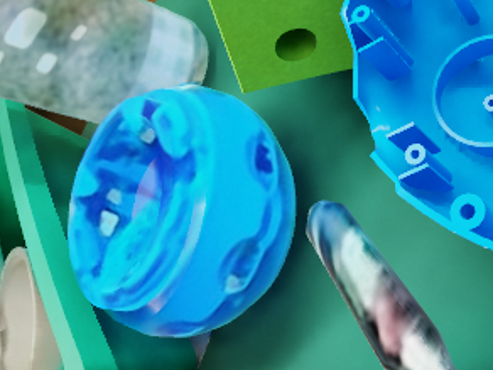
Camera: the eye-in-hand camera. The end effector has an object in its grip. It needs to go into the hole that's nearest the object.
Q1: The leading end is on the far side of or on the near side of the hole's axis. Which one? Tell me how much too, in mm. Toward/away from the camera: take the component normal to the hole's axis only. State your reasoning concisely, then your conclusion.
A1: Leading end at (318,209), hole at (295,45)
Gap along the axis ≈ 74.4 mm
Pushed straight in, it lands at (289,44)
Its miss has a component of 2.5 px to the near side
Scale that way ≈ 2.27 px/mm
Offset = 2.5 / 2.27 = 1.1 mm
Answer: 1.1 mm to the near side
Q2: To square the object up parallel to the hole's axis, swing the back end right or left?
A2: left
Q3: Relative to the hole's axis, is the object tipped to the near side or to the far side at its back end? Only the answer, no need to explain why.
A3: near side
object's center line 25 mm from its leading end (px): (359,269)
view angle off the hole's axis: 35°
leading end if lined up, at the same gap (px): (328,210)
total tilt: 21°
